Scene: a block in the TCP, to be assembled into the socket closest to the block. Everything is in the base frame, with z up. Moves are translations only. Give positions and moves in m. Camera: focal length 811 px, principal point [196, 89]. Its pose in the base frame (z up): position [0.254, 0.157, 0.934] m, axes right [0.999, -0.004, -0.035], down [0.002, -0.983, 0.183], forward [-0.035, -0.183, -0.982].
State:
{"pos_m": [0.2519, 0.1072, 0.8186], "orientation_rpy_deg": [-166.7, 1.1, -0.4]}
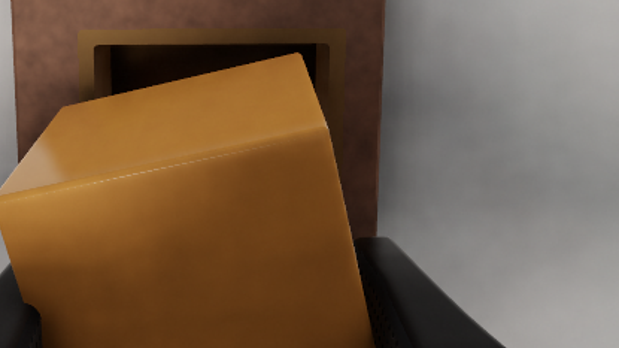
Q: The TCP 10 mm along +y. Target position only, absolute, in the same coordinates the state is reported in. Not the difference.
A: [0.2519, 0.1172, 0.8186]

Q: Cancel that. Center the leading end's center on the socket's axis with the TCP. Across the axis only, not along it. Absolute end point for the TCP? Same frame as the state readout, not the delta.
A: [0.2524, 0.1105, 0.8186]
